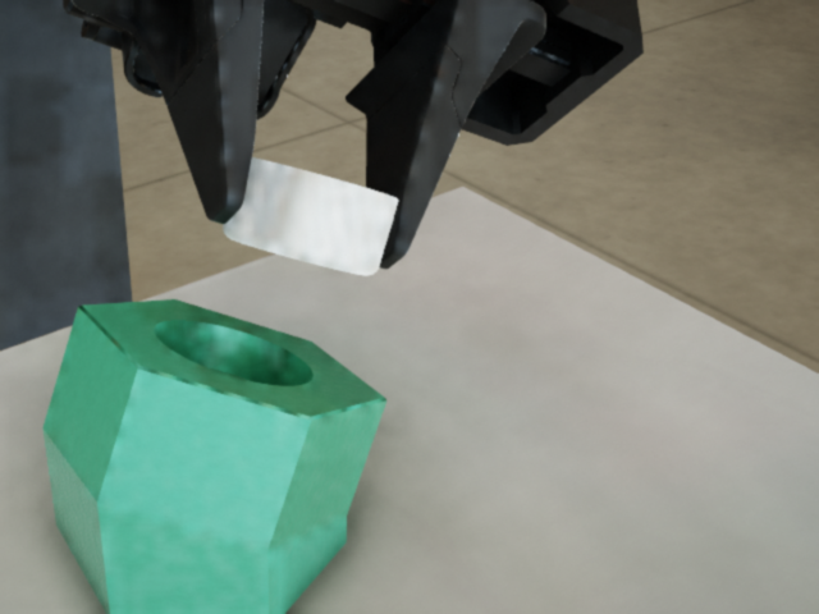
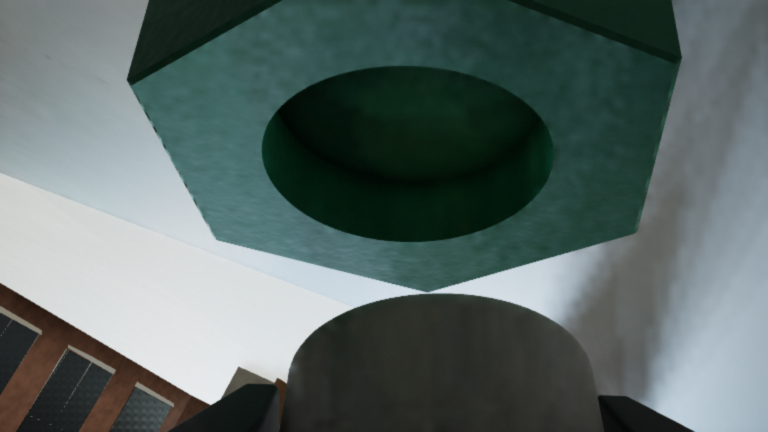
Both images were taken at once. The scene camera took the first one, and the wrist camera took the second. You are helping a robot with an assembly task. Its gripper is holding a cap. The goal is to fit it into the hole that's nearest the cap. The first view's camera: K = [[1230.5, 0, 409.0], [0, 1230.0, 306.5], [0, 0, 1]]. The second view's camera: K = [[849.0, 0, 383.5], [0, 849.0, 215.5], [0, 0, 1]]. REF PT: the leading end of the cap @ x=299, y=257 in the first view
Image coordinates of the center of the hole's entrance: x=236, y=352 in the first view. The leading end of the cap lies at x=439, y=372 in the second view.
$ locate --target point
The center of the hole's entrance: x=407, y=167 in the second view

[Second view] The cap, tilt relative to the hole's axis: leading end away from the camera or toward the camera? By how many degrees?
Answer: Away, 9°

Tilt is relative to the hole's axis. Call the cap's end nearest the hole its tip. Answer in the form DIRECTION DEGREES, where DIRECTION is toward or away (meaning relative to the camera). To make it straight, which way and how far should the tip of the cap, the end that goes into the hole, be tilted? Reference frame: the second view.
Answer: toward 9

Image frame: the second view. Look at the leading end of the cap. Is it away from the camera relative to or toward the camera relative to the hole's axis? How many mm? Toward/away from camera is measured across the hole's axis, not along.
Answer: Away, 6 mm

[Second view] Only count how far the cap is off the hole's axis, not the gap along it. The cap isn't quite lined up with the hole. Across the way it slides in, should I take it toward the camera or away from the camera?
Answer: toward

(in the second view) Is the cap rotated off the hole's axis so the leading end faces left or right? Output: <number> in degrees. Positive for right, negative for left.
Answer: -1

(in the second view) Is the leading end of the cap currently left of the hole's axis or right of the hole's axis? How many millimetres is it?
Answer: Right, 5 mm

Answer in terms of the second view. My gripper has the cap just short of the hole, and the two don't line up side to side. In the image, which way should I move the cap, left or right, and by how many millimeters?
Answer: Left, 5 mm
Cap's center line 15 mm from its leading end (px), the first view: x=316, y=195
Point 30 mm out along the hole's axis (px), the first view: x=273, y=235
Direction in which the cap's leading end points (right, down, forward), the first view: [-0.26, 0.96, 0.05]
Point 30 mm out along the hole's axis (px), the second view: x=398, y=371
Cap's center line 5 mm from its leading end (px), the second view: x=440, y=408
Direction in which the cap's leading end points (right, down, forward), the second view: [0.04, -0.75, 0.66]
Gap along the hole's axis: 27 mm
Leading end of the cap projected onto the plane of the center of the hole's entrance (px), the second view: x=443, y=193
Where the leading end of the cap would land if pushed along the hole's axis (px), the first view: x=264, y=365

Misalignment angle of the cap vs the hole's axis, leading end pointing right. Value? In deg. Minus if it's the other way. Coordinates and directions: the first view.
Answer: 3

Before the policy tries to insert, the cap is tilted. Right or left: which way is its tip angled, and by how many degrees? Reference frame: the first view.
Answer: Right, 3 degrees

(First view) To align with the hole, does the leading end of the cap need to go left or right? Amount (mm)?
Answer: Left, 7 mm

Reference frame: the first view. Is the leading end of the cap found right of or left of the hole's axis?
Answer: Right
